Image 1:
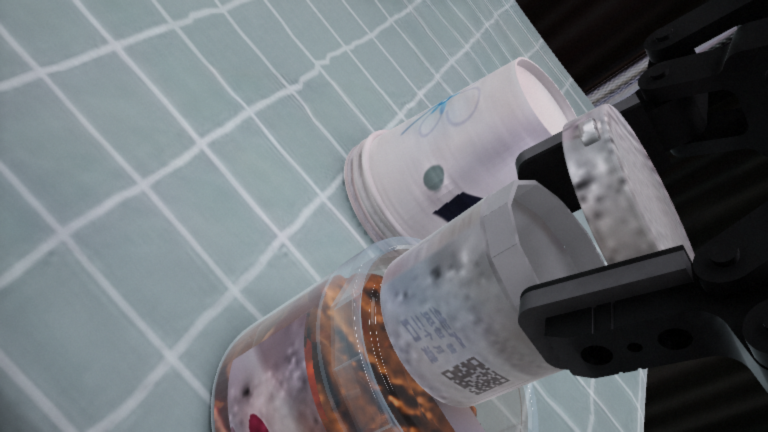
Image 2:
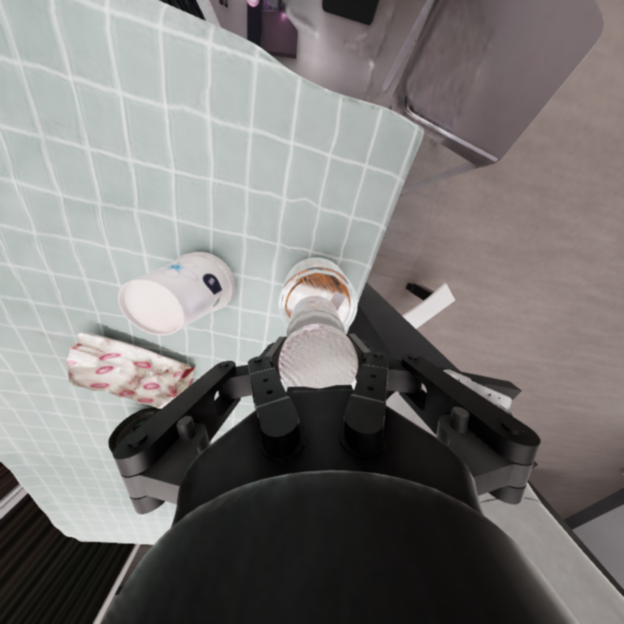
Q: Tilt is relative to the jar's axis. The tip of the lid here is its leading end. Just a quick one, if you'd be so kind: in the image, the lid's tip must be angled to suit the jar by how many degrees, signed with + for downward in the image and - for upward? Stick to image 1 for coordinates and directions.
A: +6°
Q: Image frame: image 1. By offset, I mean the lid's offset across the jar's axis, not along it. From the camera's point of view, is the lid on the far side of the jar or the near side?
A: The near side
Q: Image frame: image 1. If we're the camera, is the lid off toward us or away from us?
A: toward us
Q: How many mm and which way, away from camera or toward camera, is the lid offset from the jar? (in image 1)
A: 2 mm toward the camera.
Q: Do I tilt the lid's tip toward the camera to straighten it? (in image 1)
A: No.
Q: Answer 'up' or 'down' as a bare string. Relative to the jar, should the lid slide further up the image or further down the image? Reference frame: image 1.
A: down
